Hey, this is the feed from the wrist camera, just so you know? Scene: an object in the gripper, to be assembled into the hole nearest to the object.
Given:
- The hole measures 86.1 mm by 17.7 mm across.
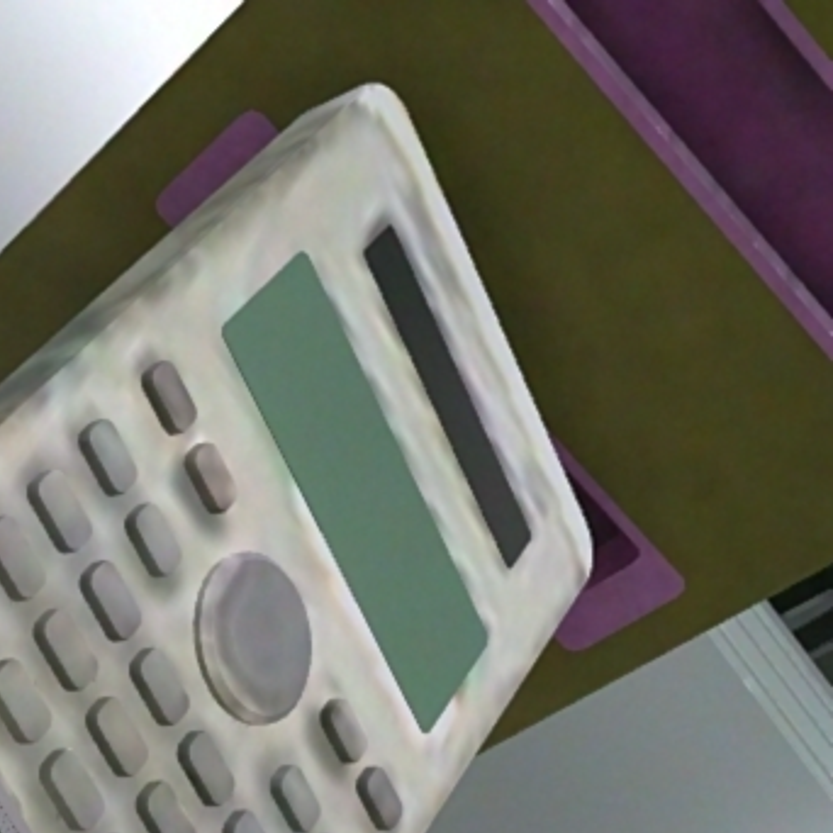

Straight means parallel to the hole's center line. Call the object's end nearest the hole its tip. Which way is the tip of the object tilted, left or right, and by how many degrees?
Right, 17 degrees
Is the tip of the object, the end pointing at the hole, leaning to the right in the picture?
Yes
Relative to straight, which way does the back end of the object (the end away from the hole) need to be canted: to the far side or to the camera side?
Camera side
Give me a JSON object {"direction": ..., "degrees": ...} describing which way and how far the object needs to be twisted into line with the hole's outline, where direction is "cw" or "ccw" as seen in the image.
{"direction": "ccw", "degrees": 16}
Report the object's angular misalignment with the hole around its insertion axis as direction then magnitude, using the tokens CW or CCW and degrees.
CW 16
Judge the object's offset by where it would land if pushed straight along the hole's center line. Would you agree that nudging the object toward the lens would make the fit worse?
Yes
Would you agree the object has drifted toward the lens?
Yes
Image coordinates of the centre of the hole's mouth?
(423, 397)
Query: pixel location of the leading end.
(466, 337)
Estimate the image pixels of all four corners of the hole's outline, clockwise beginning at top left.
(197, 237), (283, 157), (645, 555), (547, 613)
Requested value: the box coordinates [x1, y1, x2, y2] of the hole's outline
[197, 157, 645, 613]
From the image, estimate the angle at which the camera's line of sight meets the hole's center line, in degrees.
23°
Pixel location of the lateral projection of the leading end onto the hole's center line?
(417, 426)
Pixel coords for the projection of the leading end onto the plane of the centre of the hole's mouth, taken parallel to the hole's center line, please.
(470, 310)
